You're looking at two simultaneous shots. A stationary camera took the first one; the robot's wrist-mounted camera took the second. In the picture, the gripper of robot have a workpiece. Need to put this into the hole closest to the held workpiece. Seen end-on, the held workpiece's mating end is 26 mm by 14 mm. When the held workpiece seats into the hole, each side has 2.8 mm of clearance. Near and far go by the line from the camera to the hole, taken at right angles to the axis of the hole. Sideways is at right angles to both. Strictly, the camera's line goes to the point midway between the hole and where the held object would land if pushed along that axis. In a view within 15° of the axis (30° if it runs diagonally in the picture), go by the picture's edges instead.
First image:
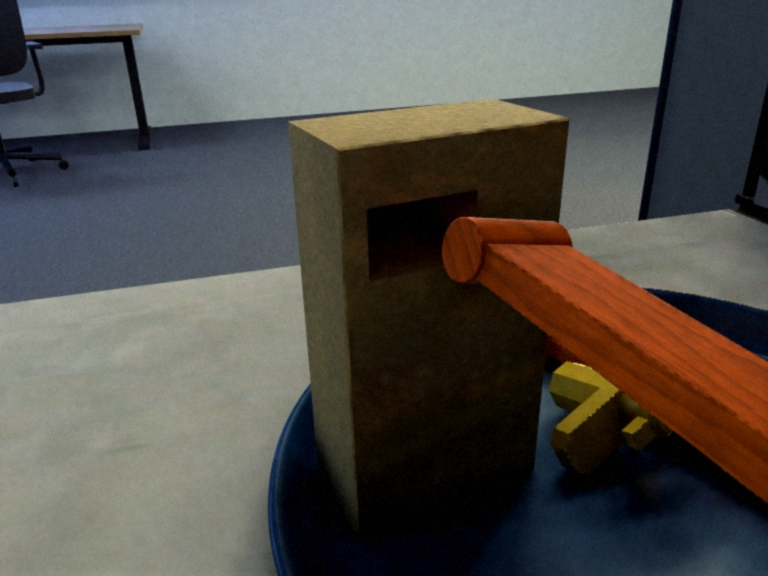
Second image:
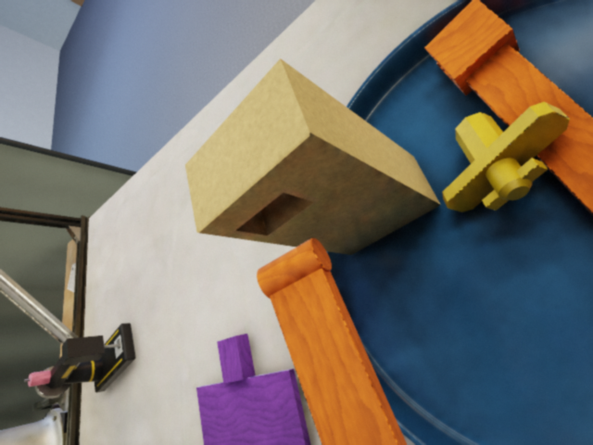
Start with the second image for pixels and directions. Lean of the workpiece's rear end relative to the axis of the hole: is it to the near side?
No
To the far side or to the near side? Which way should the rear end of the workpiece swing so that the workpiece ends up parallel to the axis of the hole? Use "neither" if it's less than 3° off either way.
neither
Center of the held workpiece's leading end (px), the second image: (287, 253)
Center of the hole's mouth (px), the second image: (274, 216)
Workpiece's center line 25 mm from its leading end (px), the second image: (311, 313)
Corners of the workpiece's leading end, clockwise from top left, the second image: (255, 267), (309, 235), (319, 239), (267, 268)
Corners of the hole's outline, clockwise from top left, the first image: (366, 208), (477, 189), (474, 258), (369, 282)
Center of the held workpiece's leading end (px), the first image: (489, 238)
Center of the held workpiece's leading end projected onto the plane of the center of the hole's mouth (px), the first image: (442, 212)
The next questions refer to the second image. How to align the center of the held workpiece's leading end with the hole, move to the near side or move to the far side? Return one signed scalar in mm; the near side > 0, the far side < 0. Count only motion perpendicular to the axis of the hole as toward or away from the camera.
-7.6
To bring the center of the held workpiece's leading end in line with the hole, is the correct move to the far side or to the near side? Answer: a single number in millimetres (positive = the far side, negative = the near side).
+7.6
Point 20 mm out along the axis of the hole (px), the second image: (286, 257)
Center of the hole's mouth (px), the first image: (424, 235)
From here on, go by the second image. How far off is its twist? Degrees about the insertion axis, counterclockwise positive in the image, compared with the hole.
-13
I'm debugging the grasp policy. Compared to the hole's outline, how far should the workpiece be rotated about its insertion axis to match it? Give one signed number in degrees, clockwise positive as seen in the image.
-13°
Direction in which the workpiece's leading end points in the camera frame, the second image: [-0.36, -0.85, 0.38]
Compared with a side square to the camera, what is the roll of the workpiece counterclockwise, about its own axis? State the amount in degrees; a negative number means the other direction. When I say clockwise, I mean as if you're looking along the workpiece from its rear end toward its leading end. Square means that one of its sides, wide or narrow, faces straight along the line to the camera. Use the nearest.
+24
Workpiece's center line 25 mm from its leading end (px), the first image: (562, 287)
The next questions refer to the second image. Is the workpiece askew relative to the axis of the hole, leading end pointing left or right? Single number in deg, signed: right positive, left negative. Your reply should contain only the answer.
-5
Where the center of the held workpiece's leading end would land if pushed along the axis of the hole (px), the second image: (273, 207)
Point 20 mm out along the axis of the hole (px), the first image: (465, 262)
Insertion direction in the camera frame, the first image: [-0.43, -0.38, 0.82]
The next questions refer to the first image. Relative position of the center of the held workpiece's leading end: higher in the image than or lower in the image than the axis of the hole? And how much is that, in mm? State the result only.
Higher, 7.6 mm
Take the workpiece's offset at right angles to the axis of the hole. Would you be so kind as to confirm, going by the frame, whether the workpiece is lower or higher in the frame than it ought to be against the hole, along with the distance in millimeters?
Higher, 7.6 mm
